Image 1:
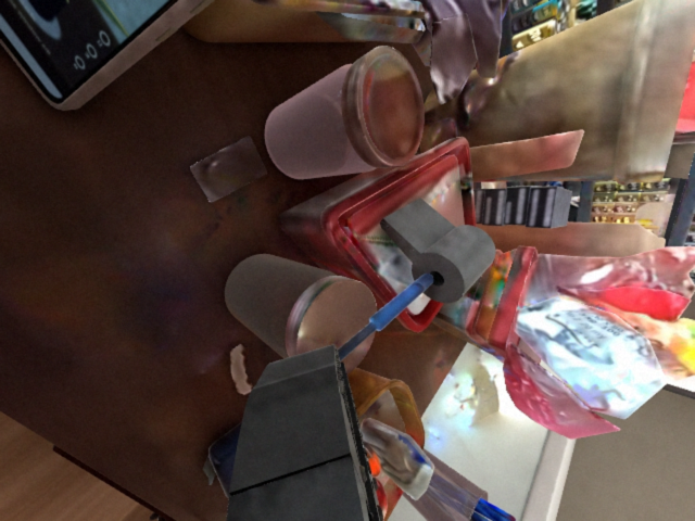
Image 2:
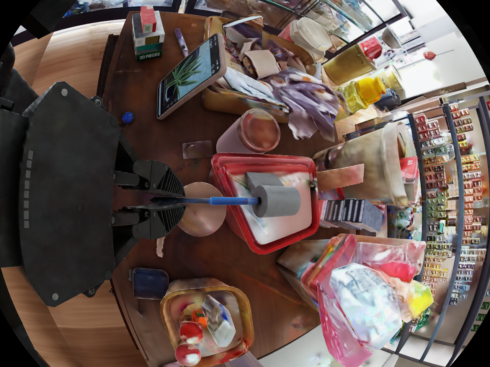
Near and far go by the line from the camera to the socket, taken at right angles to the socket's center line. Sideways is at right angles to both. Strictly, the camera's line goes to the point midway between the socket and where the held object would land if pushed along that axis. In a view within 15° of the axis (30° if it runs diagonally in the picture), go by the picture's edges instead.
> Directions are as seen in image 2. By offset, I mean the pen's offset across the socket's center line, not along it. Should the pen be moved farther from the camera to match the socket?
No
